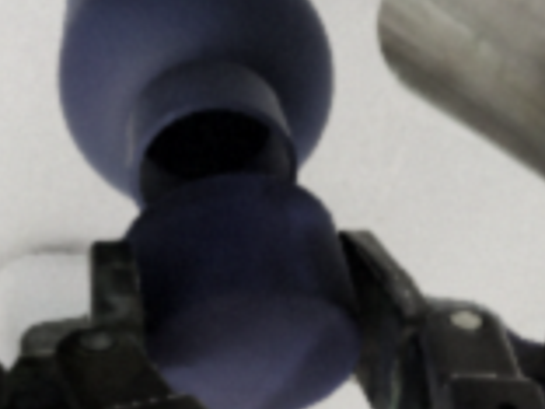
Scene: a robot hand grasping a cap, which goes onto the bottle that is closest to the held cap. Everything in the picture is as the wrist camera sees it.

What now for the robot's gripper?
Swing the cap's tail end 13° nearer to the camera, pivoting on its leading end. Shift the cap 1.6 mm nearer to the camera. Then push it straight on.
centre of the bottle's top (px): (214, 176)
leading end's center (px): (227, 250)
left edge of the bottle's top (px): (129, 191)
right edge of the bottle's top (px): (298, 161)
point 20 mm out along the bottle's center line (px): (223, 229)
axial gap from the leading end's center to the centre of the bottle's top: 24.9 mm
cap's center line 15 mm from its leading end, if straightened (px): (235, 299)
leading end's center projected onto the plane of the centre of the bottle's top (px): (215, 182)
